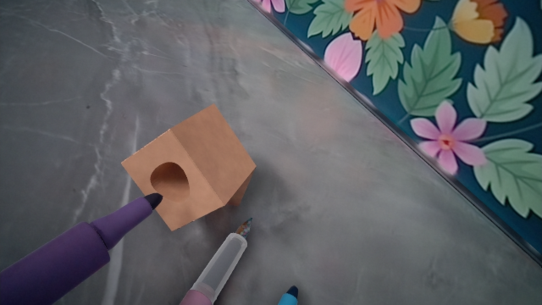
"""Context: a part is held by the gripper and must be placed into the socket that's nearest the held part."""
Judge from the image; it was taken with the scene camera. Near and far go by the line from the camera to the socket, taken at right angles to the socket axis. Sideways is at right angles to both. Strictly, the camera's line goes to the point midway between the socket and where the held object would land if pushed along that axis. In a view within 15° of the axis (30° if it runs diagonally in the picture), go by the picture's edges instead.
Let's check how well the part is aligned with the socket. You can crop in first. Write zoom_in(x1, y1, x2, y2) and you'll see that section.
zoom_in(0, 25, 280, 305)
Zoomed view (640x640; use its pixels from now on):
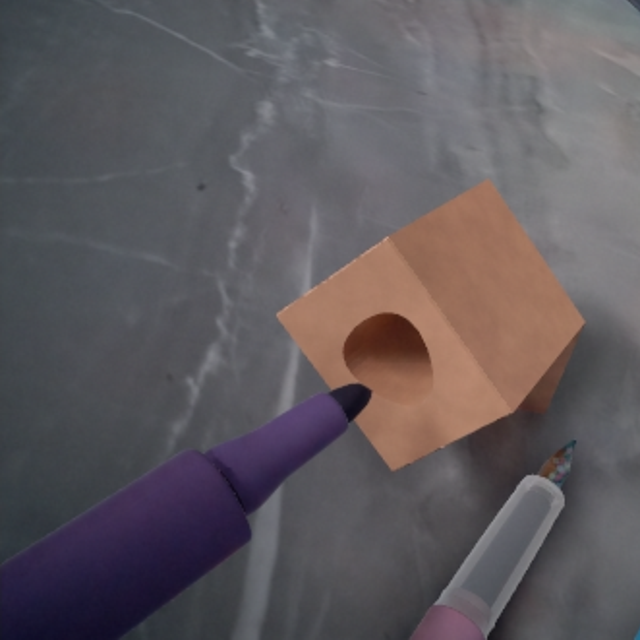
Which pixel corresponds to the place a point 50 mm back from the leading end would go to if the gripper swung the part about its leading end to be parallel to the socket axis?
x=96, y=622
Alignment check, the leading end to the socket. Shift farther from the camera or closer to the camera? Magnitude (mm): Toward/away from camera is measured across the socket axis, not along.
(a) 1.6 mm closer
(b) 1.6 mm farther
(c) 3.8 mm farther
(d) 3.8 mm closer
c
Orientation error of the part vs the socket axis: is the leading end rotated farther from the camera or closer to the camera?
closer
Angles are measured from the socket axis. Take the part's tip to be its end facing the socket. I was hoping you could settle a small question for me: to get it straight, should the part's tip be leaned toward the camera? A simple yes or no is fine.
No
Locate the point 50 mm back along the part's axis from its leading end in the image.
x=28, y=621
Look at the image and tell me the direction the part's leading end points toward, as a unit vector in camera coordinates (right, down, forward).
[0.58, -0.46, 0.67]
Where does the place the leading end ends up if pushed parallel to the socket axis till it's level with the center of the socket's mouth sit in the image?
x=408, y=355
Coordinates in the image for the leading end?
x=371, y=387
